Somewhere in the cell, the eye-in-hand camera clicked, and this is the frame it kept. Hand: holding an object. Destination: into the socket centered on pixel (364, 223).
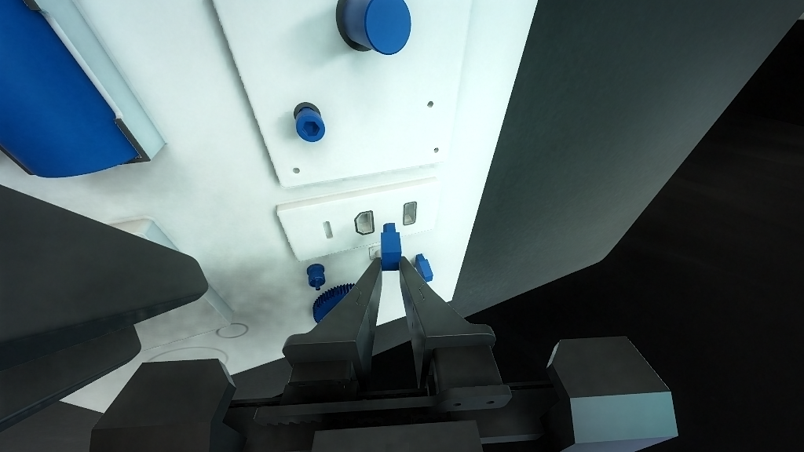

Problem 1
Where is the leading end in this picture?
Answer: (388, 230)
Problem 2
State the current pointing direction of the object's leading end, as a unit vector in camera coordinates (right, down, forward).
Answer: [-0.10, -0.74, 0.66]
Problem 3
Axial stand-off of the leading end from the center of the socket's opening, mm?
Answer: 19.0 mm
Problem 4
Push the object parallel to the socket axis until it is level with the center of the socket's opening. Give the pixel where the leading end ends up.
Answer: (381, 214)
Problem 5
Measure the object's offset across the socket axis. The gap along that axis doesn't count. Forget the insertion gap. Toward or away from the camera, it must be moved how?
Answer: Away from the camera
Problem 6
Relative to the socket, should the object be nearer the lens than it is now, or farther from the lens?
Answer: Farther
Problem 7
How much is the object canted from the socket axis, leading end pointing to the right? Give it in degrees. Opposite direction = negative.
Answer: 15
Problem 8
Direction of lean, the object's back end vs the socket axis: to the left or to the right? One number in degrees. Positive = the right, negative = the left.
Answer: -15
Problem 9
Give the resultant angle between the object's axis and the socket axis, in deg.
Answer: 16°
